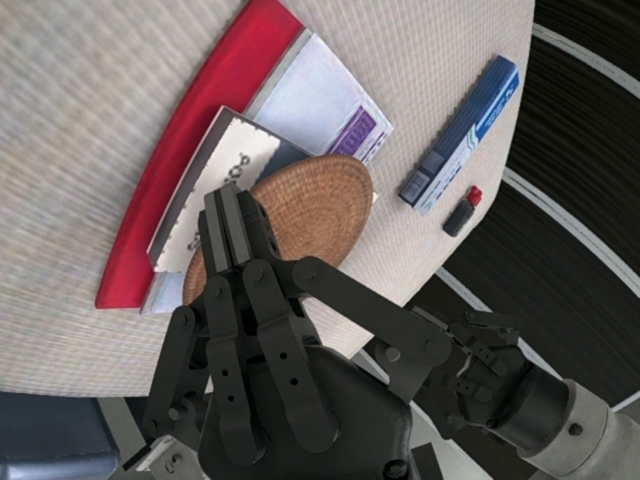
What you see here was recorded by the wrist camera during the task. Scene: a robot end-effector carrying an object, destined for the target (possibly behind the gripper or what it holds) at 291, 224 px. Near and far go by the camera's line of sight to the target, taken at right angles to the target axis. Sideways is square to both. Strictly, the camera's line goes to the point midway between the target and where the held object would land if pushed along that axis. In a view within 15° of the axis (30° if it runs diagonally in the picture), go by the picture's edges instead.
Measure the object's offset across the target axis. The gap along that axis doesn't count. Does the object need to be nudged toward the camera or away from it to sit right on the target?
Toward it

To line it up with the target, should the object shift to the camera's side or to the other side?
the camera's side

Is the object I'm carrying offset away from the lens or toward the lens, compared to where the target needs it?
It's offset away from the lens.

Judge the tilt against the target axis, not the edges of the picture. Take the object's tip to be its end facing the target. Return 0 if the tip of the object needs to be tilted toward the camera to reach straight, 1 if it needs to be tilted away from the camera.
1

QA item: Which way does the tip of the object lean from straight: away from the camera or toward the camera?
The tip leans 3° toward the camera.

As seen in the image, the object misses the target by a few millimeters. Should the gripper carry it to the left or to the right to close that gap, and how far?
To the right, 15.9 mm
